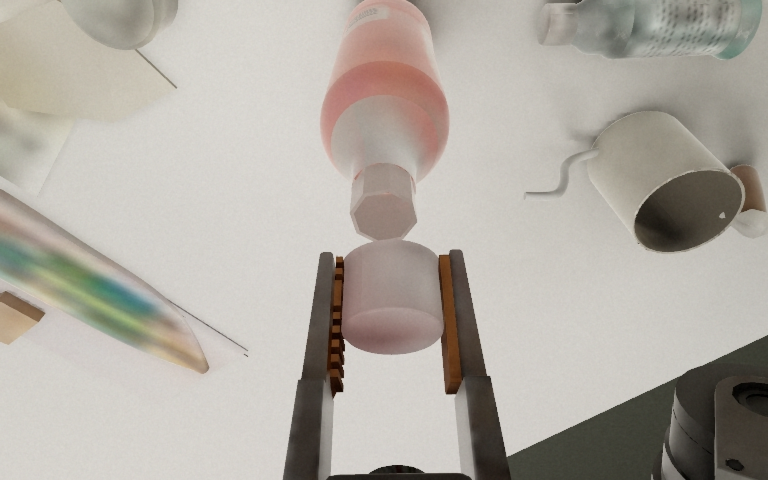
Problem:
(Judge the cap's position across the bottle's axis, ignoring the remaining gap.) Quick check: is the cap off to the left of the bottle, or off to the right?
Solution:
It's off to the right.
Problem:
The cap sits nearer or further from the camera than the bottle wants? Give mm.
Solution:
Further, 2.1 mm.
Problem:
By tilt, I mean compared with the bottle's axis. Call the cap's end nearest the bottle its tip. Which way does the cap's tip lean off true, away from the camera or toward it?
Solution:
Toward
